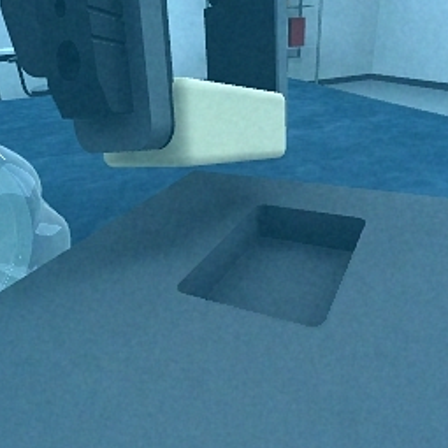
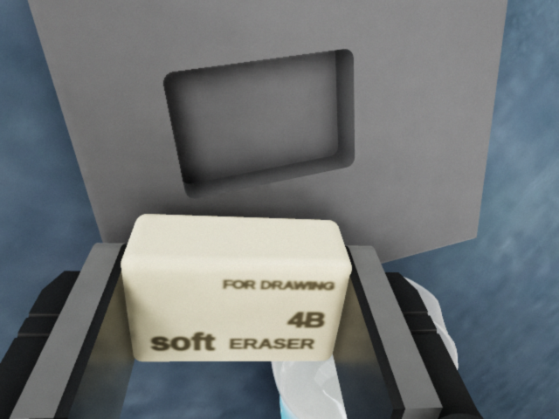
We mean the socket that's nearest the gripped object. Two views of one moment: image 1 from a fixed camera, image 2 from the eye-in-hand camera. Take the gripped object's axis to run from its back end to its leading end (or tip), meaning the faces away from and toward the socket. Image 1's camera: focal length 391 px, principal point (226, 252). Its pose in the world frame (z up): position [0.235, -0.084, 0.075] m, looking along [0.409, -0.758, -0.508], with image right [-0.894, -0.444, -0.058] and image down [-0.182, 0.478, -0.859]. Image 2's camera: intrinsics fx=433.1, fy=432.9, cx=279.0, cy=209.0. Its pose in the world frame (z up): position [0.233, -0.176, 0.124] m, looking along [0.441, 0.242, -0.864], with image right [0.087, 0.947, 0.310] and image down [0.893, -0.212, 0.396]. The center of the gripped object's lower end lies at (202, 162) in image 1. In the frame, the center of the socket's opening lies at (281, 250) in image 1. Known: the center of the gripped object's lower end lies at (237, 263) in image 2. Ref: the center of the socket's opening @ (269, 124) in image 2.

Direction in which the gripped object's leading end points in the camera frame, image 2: [-0.08, -0.53, 0.84]
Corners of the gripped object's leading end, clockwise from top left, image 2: (137, 209), (337, 216), (320, 308), (146, 306)
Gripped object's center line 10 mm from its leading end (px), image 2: (237, 296)
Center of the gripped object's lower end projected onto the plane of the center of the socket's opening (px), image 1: (206, 208)
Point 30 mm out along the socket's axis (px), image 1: (284, 97)
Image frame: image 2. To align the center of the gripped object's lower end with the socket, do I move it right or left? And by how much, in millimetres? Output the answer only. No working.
11.1 mm right
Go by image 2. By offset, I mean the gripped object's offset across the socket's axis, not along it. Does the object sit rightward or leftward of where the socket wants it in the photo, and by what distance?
Leftward, 11.1 mm
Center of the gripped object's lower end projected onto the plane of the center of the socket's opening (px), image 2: (225, 237)
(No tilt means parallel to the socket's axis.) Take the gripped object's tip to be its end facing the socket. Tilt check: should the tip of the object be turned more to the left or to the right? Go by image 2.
left
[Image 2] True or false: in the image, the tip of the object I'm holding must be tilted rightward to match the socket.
False
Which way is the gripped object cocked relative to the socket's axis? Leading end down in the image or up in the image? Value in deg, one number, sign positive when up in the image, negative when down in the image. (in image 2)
7
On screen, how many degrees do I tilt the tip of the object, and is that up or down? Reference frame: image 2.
7°, down
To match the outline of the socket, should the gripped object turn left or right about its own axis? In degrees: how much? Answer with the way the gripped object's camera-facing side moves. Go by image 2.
9° left
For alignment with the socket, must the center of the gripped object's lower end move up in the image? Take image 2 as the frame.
Yes
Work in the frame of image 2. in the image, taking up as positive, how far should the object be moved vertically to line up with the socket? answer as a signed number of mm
+26.5 mm
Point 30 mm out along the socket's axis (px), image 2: (323, 167)
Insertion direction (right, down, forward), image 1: [0.06, 0.86, 0.51]
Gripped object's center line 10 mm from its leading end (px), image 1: (200, 119)
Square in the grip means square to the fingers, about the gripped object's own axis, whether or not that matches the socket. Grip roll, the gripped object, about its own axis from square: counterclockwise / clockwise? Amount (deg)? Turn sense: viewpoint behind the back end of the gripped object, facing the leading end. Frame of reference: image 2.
1° clockwise
